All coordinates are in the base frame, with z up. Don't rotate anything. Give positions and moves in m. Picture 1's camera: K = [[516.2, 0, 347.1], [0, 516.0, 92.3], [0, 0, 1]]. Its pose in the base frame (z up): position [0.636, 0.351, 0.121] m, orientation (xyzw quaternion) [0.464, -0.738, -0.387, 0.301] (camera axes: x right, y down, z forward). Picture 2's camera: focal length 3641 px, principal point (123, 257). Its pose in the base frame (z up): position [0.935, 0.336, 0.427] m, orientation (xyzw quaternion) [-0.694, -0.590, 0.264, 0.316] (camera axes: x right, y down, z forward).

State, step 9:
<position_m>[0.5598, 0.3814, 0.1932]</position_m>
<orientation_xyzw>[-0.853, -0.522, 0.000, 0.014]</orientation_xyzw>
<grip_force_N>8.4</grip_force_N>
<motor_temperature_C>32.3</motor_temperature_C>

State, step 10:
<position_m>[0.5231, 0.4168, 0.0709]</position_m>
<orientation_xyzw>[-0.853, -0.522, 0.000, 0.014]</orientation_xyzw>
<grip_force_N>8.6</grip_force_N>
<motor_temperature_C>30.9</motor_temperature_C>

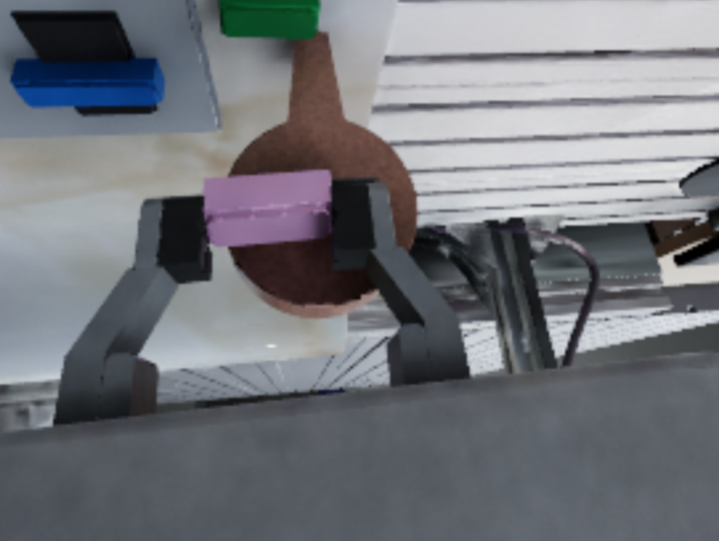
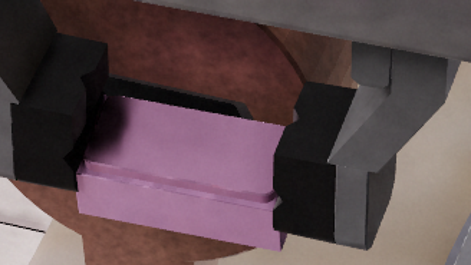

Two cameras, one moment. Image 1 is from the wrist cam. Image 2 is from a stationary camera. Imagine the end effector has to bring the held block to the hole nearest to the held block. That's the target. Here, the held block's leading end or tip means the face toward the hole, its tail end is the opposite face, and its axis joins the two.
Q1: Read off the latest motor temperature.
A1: 30.9 C
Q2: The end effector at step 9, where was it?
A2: [0.5598, 0.3814, 0.1932]
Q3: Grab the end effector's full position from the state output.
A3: [0.5231, 0.4168, 0.0709]
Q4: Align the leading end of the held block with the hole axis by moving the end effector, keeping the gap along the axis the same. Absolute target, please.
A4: [0.5163, 0.4040, 0.0608]
